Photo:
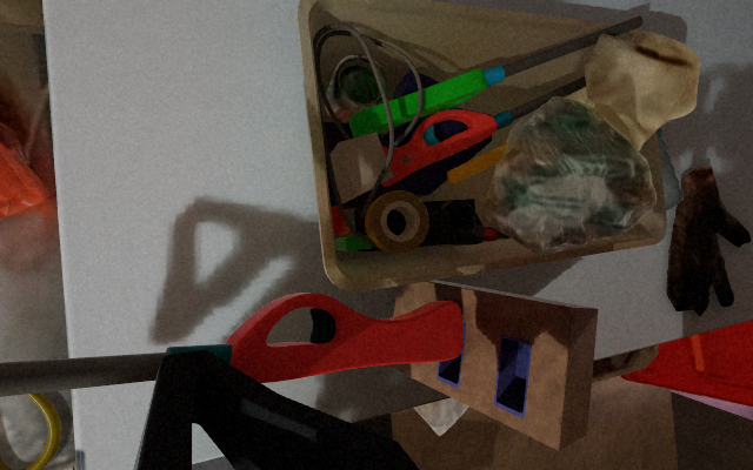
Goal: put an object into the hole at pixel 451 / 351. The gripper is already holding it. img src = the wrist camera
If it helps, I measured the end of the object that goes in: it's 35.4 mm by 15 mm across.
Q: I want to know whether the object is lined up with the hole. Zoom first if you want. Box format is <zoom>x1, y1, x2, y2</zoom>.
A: <zoom>270, 220, 490, 440</zoom>
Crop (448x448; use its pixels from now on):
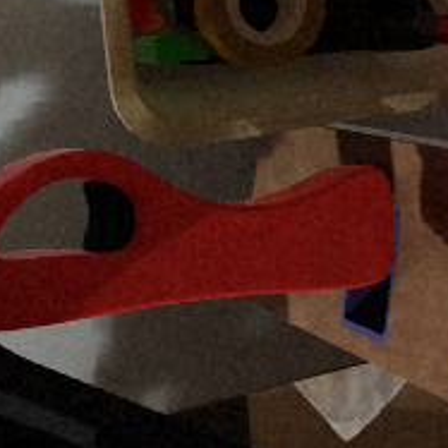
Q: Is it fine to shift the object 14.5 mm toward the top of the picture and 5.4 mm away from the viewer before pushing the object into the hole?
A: Not yet. That move goes the wrong way. Twist the object 10° clockwise, as seen from its tail end. Move the object 14.5 mm toward the bottom of the picture and 5.4 mm away from the viewer. Then slide it straight in.
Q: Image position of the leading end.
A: [377, 221]
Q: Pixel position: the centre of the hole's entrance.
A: [370, 269]
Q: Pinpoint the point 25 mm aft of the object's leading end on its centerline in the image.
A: [326, 224]
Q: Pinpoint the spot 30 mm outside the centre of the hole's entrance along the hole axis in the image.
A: [307, 275]
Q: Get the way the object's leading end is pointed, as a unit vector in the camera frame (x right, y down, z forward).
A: [0.76, 0.14, 0.64]
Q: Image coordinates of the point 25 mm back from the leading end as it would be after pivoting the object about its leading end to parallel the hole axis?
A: [326, 223]
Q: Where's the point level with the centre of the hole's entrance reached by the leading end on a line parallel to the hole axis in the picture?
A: [377, 221]
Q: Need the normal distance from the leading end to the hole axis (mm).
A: 15.4
